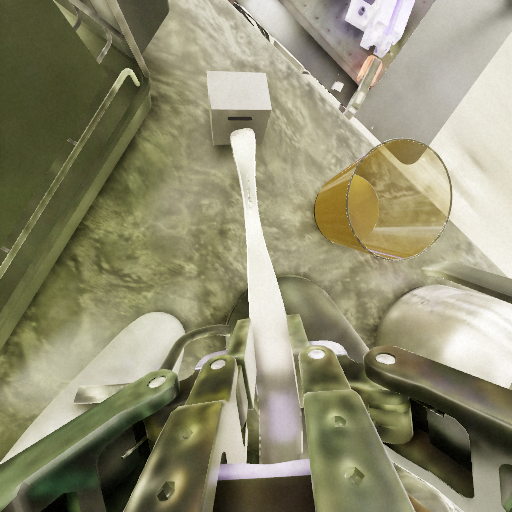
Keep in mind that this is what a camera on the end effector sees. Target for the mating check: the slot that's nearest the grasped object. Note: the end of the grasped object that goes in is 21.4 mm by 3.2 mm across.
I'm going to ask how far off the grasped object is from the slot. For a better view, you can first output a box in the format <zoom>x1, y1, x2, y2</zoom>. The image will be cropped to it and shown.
<zoom>170, 70, 310, 210</zoom>
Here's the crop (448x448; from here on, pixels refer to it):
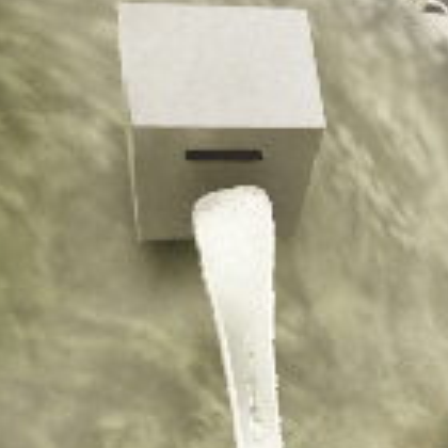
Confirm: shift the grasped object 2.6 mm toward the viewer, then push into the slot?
No. That move goes the wrong way. Swing the grasped object's tail end 20.1 degrees away from the viewer, pivoting on its leading end. Roll it 13.8 degrees clockwise, as seen from its tail end. Shift the grasped object 2.6 mm away from the viewer. Then slide it straight in.
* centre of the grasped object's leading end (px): x=229, y=191
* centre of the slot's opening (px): x=224, y=155
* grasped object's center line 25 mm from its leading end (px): x=236, y=249
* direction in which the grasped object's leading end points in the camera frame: [-0.11, -0.87, 0.48]
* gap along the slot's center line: 13.5 mm
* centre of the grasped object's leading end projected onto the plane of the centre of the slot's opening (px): x=222, y=148
